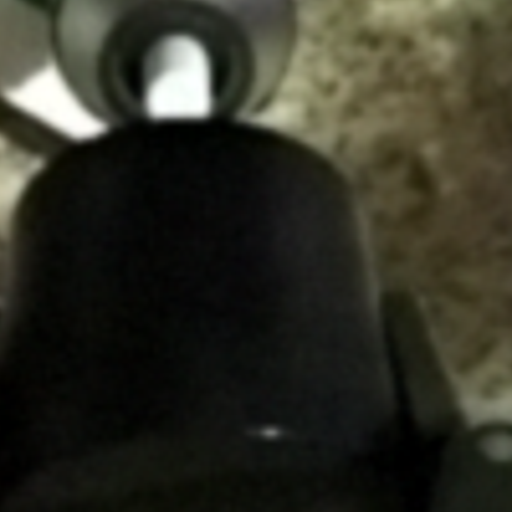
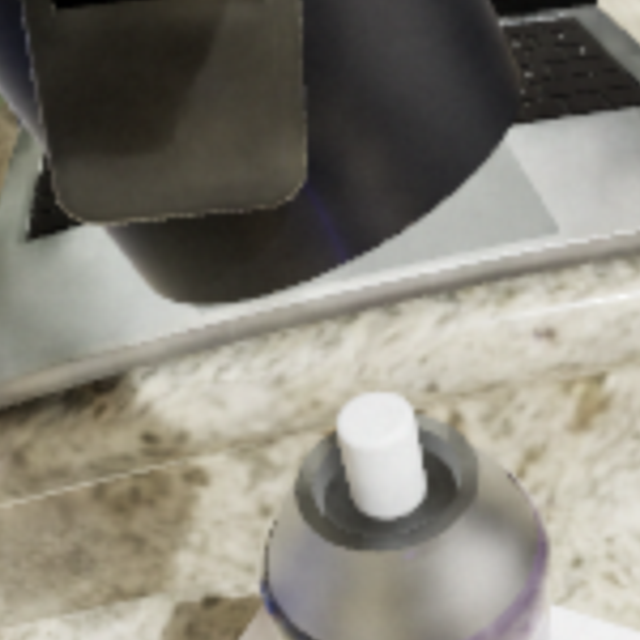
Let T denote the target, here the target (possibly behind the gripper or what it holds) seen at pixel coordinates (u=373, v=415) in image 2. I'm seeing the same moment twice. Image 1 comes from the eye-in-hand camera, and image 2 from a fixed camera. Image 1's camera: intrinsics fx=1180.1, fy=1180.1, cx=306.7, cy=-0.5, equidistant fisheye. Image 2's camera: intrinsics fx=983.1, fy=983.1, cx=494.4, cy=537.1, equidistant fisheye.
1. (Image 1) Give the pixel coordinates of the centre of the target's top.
(177, 104)

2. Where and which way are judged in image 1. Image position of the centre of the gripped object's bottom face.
(187, 241)

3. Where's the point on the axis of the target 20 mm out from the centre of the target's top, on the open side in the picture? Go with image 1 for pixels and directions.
(180, 159)

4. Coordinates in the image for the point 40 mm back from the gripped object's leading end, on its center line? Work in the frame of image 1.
(197, 487)

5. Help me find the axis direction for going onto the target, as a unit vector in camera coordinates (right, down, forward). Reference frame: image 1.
[-0.12, -0.37, 0.92]

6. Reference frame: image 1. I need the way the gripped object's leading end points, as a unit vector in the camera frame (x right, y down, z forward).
[-0.09, -0.63, 0.77]

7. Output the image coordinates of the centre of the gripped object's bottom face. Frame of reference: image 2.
(320, 156)

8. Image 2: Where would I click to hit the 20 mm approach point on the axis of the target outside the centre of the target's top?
(352, 310)

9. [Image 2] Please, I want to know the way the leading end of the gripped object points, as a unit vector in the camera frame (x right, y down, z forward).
[0.35, 0.55, 0.76]

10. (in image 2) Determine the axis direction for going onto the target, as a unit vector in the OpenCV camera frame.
[0.06, 0.62, 0.78]

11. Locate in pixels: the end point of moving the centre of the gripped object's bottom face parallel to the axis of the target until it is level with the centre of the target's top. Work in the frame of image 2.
(372, 417)

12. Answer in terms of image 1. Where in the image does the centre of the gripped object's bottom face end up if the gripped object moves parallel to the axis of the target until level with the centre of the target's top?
(180, 104)

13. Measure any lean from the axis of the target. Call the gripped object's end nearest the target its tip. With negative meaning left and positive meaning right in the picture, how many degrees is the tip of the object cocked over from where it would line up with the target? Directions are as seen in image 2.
17°

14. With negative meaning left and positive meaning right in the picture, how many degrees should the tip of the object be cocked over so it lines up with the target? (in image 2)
-17°

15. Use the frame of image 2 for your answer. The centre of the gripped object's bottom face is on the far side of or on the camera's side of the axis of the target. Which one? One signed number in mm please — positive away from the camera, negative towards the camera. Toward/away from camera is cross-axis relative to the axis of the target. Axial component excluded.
-0.5

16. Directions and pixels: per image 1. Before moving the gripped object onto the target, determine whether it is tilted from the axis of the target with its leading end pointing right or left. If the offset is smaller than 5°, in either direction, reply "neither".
neither
